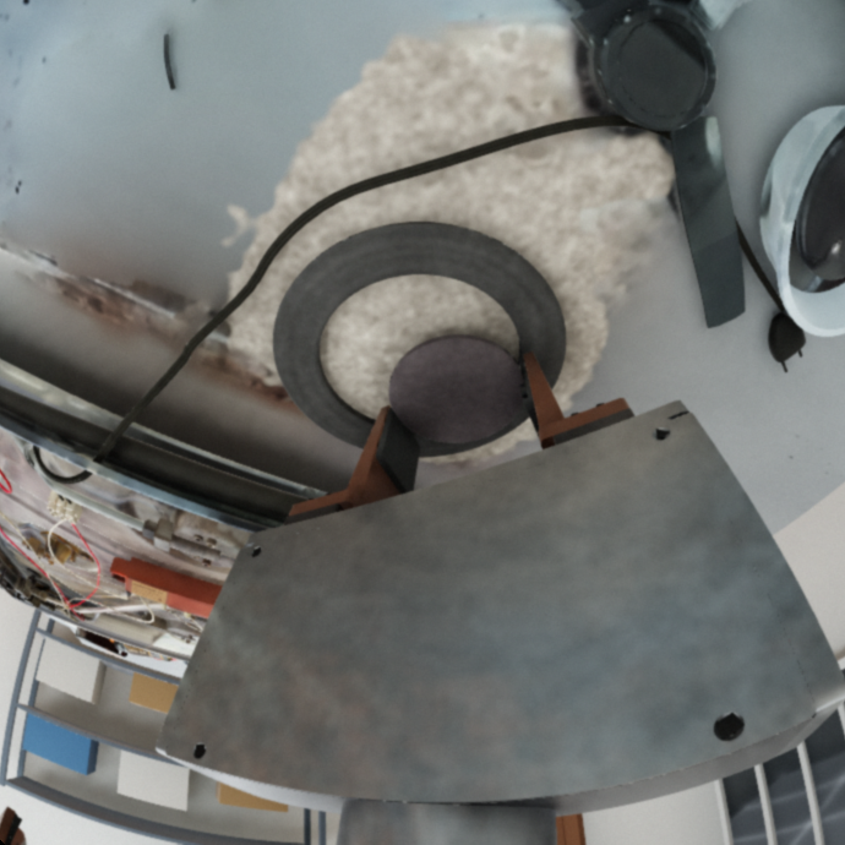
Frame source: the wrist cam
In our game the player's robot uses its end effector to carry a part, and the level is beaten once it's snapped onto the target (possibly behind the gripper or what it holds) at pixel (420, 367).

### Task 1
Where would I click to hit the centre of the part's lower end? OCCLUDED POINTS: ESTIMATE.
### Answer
[456, 389]
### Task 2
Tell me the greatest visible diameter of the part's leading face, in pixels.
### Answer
134
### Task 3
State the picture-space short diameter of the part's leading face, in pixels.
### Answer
104
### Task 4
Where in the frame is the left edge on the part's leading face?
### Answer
[389, 392]
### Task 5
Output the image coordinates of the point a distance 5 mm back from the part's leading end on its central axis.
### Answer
[457, 397]
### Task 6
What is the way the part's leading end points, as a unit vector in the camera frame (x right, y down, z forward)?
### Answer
[-0.03, -0.61, 0.79]
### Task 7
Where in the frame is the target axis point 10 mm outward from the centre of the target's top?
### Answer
[420, 383]
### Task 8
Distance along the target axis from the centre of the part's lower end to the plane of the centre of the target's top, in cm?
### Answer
0.36 cm
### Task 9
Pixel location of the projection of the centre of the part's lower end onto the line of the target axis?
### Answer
[420, 372]
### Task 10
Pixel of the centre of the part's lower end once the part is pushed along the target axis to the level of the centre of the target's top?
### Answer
[456, 384]
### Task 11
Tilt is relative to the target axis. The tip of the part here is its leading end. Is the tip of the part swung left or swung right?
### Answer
It's swung right.
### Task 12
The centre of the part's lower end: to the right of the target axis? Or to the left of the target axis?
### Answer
right
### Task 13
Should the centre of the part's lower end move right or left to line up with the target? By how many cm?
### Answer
1.50 cm left
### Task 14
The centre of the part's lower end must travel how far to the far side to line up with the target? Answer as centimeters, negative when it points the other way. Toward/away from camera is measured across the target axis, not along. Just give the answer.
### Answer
-1.09
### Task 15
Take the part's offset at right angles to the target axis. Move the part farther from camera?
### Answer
No
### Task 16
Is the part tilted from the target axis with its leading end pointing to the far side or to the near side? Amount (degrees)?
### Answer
3° to the far side
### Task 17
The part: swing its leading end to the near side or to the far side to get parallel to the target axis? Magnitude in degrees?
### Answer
3° to the near side
